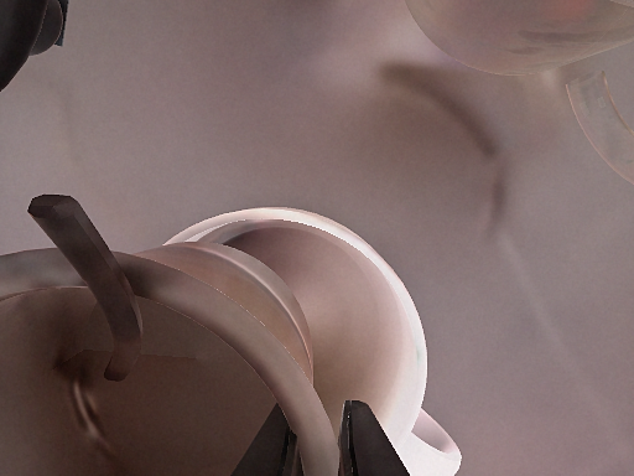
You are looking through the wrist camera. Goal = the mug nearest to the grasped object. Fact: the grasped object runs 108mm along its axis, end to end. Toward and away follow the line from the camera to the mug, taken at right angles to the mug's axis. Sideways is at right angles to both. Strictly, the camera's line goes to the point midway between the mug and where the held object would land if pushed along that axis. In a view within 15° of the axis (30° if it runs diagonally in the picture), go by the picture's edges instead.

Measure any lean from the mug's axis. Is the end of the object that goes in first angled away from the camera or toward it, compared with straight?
away

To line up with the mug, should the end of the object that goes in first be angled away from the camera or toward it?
toward

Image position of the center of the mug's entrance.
[266, 369]

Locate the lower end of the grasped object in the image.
[197, 356]

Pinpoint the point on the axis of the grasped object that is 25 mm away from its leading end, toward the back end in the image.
[175, 384]

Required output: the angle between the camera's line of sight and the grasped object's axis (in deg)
21

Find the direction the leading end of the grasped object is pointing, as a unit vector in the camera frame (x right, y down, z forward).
[0.01, -0.08, 1.00]

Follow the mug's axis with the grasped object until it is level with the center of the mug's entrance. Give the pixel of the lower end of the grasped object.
[201, 349]

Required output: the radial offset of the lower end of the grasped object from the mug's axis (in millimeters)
21.6
